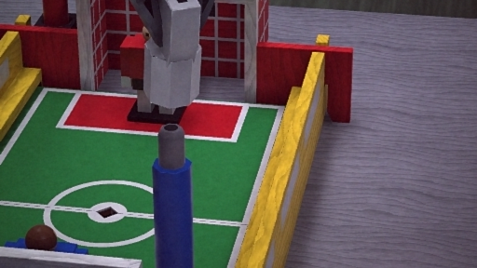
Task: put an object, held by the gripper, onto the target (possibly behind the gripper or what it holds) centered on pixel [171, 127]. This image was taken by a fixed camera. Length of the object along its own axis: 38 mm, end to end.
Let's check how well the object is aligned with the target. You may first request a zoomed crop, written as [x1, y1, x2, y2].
[60, 10, 260, 210]
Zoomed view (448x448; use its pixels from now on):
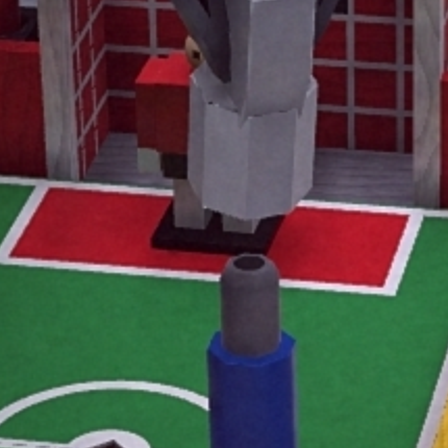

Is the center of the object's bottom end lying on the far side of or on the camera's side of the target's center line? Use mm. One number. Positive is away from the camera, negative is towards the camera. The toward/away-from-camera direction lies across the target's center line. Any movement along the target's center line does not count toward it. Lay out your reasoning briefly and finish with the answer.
Leading end at (249, 184), target at (249, 263)
Gap along the axis ≈ 12.8 mm
Pushed straight on, it lands at (251, 265)
Its miss has a component of 2.0 px towards the camera
Scale that way ≈ 3.34 px/mm
Offset = 2.0 / 3.34 = 0.6 mm
So: -0.6

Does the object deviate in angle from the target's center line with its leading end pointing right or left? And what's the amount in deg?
Left, 3°

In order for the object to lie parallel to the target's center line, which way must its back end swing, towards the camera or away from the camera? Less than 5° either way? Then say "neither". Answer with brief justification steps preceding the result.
If it were straight, the object would be seen about 63° from end-on
It's seen about 53° from end-on
Its back end leans 63 - 53 = 10° towards the camera, so its leading end points away from the camera
So: Away
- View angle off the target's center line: 62°
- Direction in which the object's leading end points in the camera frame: [-0.06, 0.78, 0.62]
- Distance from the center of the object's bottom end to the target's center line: 0.7 mm
